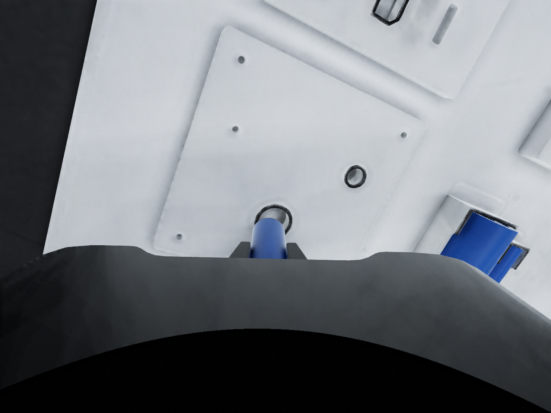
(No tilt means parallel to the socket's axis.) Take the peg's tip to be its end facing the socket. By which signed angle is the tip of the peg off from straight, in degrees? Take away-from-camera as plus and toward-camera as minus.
+5.0°
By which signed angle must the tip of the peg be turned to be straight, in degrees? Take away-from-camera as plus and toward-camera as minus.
-5.0°
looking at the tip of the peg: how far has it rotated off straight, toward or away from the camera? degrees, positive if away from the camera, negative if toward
+5.0°
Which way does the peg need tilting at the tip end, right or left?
Left
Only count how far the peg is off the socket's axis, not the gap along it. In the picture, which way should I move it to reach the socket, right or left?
right
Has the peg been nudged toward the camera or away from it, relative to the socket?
Toward it
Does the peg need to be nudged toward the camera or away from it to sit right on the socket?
Away from it
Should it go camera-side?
No.
